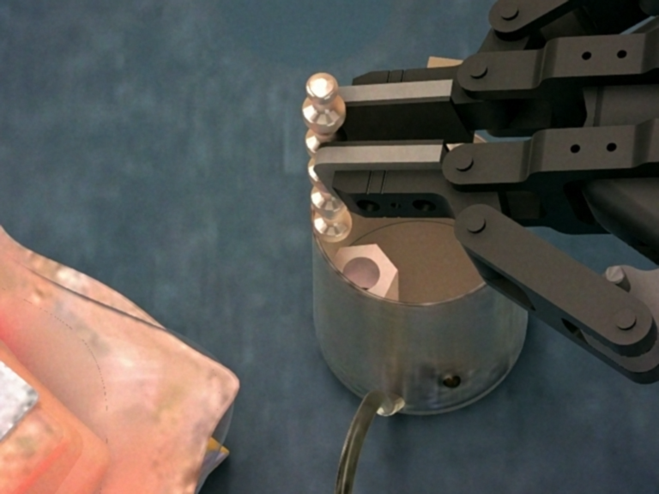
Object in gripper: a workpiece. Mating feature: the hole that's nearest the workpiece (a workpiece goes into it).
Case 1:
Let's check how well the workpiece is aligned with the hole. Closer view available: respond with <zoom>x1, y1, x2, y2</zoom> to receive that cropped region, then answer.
<zoom>250, 150, 450, 350</zoom>
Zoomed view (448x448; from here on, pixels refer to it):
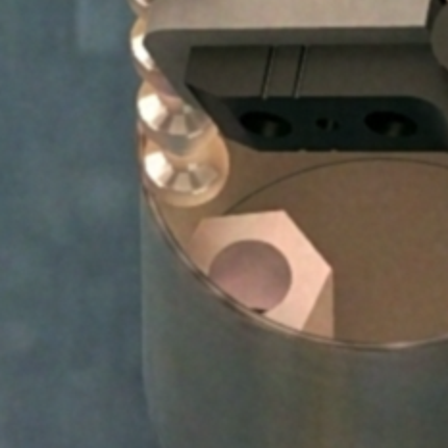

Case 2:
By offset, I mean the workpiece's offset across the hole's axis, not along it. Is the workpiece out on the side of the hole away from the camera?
No

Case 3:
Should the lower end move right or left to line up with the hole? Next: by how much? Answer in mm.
right, 7.8 mm

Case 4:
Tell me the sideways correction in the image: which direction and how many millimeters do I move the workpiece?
Right, 7.8 mm

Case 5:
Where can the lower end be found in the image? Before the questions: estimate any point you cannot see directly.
[186, 171]

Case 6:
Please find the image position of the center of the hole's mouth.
[249, 277]

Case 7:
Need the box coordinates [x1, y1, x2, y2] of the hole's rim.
[208, 239, 291, 315]

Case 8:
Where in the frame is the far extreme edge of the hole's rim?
[246, 239]

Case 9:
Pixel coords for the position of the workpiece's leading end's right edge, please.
[228, 168]

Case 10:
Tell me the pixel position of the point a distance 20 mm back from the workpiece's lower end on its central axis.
[180, 100]

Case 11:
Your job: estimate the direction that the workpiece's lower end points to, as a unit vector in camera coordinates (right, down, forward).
[0.04, 0.45, 0.89]

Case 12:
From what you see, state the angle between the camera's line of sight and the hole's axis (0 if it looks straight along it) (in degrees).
26°

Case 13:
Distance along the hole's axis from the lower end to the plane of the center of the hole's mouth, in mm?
44.3 mm

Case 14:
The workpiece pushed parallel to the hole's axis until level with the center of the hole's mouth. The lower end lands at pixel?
[199, 311]

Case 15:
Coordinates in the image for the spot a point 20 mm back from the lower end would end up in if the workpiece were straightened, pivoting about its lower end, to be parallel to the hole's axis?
[179, 100]

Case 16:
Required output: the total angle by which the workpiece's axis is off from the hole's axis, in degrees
0°
